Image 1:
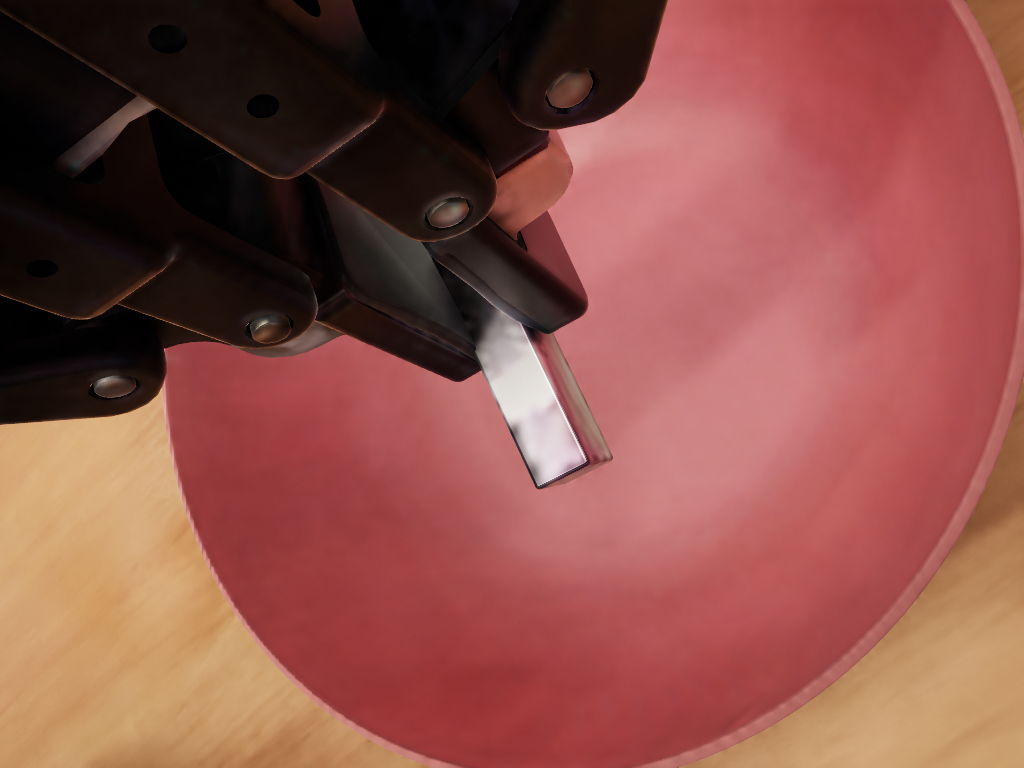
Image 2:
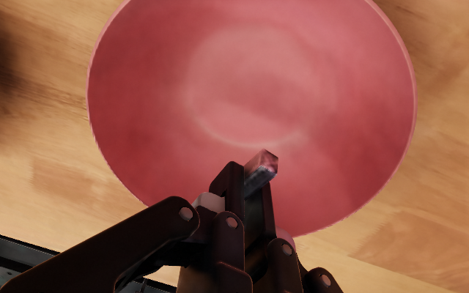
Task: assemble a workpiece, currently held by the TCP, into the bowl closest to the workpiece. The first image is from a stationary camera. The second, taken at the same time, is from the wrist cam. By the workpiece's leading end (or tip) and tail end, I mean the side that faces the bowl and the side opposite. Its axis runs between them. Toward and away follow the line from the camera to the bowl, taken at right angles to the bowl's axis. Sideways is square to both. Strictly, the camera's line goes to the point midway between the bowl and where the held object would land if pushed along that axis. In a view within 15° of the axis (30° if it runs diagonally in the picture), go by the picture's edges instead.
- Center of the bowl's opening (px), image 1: x=496, y=284
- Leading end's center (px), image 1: x=511, y=307
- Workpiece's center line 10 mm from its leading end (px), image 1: x=483, y=301
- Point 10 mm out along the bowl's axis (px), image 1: x=467, y=271
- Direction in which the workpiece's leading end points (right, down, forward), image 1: [0.40, 0.01, 0.91]
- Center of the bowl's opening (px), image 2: x=242, y=139
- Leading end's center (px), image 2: x=237, y=181
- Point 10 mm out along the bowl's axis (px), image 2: x=241, y=150
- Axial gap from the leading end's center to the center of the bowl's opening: 17 mm
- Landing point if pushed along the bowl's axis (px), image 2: x=240, y=161
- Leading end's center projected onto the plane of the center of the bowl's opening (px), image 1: x=558, y=327
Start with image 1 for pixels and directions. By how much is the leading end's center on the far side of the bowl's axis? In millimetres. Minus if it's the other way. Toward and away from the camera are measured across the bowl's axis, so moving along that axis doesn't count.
-15
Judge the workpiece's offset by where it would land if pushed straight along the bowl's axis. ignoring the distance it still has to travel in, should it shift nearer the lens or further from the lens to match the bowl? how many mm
further from the lens, 15 mm
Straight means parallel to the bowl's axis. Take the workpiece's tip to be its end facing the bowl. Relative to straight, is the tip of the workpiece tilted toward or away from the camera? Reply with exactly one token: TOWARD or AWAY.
AWAY
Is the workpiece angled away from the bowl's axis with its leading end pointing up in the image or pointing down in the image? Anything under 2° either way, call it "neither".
Up
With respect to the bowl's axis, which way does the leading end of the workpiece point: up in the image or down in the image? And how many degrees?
Up, 5°
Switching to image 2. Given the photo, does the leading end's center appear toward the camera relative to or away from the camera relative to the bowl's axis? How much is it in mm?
Away, 15 mm
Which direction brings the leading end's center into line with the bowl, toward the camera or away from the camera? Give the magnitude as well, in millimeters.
Toward, 15 mm
